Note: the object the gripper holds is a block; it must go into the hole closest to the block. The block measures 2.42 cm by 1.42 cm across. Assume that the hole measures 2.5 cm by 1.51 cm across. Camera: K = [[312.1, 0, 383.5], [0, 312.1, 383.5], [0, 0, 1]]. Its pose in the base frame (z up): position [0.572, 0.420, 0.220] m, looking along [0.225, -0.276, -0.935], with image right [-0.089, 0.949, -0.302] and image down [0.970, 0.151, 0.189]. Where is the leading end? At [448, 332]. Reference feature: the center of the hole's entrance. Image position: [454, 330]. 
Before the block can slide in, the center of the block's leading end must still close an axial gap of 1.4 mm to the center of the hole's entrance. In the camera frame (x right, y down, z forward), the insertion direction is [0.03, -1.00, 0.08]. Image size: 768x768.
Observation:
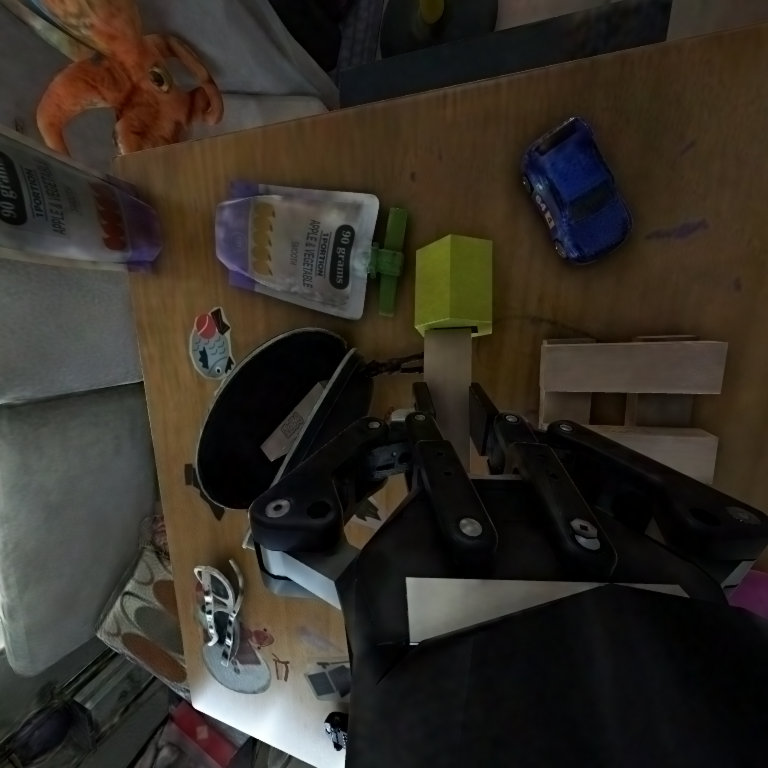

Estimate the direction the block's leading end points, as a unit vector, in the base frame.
[-0.96, -0.14, -0.25]

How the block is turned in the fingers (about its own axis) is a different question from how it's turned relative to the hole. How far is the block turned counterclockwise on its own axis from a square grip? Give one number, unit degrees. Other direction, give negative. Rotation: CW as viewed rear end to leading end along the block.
16

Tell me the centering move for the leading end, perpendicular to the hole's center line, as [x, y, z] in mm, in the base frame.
[0.4, 2.8, -2.7]

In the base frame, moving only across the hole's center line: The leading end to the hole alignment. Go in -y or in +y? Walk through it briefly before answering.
Move right ≈ 3.0 mm, along [-0.12, 0.99, -0.10]
Move away from the camera ≈ 2.5 mm, along [0.29, -0.06, -0.96]
y: 3.0 × 0.99 + 2.5 × -0.06 = 2.8 mm
So: +y

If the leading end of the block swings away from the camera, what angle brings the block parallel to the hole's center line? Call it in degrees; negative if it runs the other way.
1

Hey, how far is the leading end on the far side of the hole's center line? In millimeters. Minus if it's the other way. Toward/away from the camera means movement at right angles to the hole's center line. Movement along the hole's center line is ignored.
-2.5

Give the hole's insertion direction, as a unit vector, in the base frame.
[-0.95, -0.14, -0.28]

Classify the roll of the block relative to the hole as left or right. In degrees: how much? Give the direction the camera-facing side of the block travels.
Right, 2°

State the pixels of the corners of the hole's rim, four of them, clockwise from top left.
[429, 328], [477, 325], [478, 332], [433, 334]

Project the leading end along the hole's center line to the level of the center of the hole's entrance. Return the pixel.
[448, 329]

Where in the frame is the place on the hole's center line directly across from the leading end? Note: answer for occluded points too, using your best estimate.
[453, 333]

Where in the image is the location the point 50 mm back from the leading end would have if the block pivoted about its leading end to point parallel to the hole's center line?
[447, 424]
